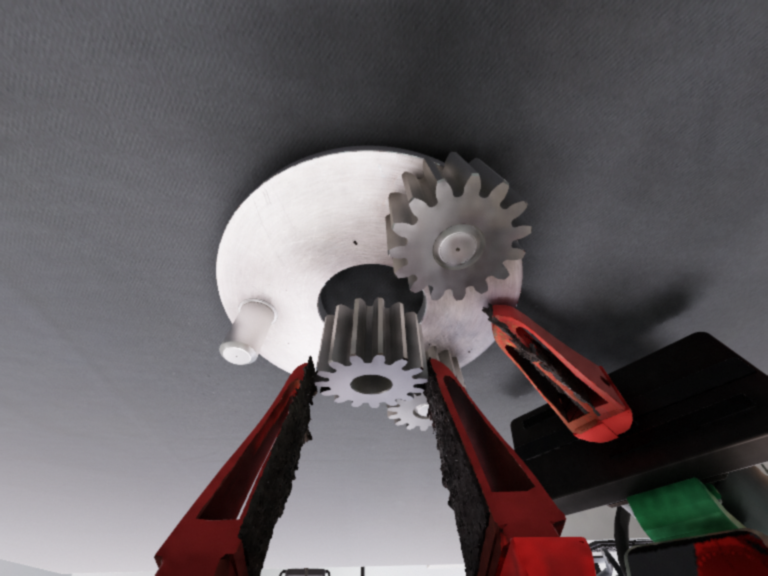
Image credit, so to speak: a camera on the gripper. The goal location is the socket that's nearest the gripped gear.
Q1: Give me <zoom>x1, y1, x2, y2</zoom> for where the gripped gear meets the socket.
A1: <zoom>270, 240, 450, 420</zoom>
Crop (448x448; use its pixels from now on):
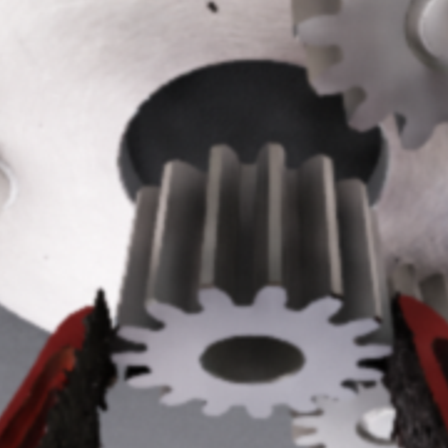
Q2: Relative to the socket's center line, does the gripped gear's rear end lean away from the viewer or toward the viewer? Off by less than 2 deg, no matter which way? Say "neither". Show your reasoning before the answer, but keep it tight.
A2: Leading end at [255, 224]
20 mm back along its center line: [253, 328]
If it were straight, that would be at [254, 320]
The difference has a component of 9.5 px away from the viewer
At about 3.97 px/mm, that's 9.5 / 3.97 = 2.4 mm
Its rear end leans asin(2.4 / 20) = 7° that way, so its leading end points toward the viewer
=> Away
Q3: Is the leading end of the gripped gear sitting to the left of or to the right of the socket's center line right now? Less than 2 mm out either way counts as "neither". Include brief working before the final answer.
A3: Leading end at [255, 224], socket at [255, 173]
Gap along the axis ≈ 12.8 mm
Pushed straight in, it lands at [255, 174]
Its miss has a component of 0.6 px to the right
Scale that way ≈ 5.27 px/mm
Offset = 0.6 / 5.27 = 0.1 mm
=> neither
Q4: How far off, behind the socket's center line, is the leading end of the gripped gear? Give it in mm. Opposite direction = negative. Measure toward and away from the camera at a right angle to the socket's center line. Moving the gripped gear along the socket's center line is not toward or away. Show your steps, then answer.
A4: Leading end at [255, 224], socket at [255, 173]
Gap along the axis ≈ 12.8 mm
Pushed straight in, it lands at [255, 174]
Its miss has a component of 0.9 px away from the viewer
Scale that way ≈ 3.91 px/mm
Offset = 0.9 / 3.91 = 0.2 mm
=> +0.2
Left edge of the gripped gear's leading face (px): [133, 222]
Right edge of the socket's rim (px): [388, 174]
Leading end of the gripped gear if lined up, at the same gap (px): [254, 223]
